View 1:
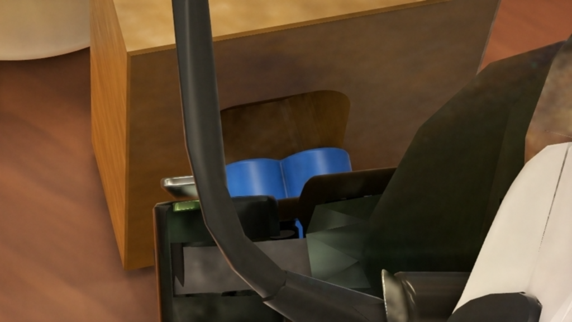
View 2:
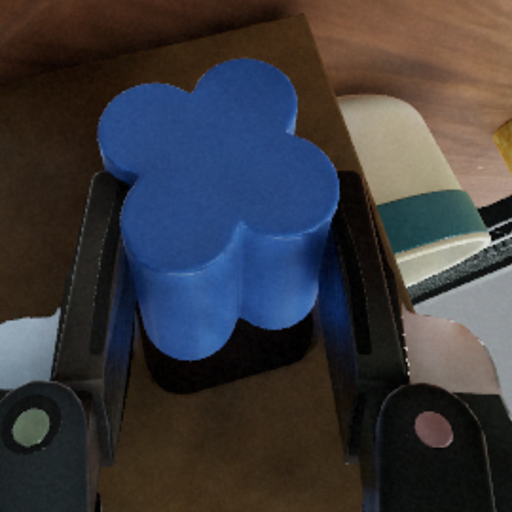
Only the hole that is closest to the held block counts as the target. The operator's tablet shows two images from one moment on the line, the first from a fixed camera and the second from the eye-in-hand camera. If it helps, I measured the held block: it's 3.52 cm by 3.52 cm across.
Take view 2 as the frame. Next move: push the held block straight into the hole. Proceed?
No. Tilt the held block's back end 13° down in the image, pivoting on its leading end. Turn it 4° clockwise, as seen from its back end. Move the held block 1.9 mm down in the image. Then push it straight in.
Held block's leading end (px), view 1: [277, 175]
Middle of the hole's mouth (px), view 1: [270, 141]
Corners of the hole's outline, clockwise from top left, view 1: [197, 112], [355, 83], [337, 167], [191, 195]
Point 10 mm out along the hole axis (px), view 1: [280, 174]
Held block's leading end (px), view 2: [217, 255]
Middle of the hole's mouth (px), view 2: [217, 273]
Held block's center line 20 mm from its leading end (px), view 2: [216, 209]
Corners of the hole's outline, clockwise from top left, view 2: [108, 204], [280, 160], [339, 350], [143, 407]
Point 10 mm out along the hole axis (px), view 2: [217, 264]
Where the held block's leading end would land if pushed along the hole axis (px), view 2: [217, 264]
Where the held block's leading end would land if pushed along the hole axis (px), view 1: [268, 145]
